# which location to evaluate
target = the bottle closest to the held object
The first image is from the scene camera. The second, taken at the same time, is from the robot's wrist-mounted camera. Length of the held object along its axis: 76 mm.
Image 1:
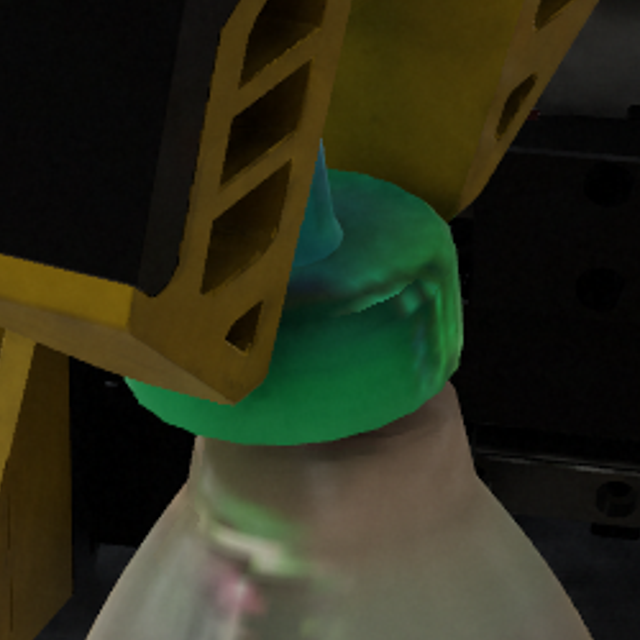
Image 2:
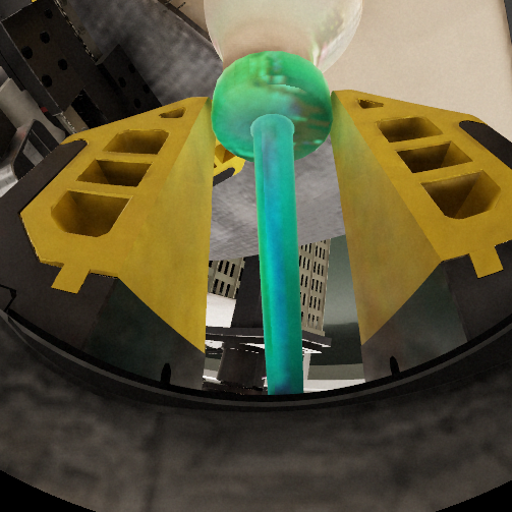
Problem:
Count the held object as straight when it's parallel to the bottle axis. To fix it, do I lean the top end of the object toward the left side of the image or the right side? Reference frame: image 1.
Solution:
Right side
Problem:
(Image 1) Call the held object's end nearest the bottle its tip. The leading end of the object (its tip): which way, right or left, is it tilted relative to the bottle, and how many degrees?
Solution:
Right, 2°
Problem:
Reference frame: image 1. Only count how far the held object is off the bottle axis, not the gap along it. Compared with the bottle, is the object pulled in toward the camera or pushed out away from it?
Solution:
Pulled in
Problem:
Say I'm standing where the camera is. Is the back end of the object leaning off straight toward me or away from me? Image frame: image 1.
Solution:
Toward
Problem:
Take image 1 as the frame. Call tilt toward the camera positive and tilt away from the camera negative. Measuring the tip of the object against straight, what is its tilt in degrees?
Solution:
-10°
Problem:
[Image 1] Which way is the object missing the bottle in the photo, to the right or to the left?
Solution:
It's missing it to the left.
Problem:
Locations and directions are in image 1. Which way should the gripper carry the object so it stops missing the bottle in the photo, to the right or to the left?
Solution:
It should carry it to the right.
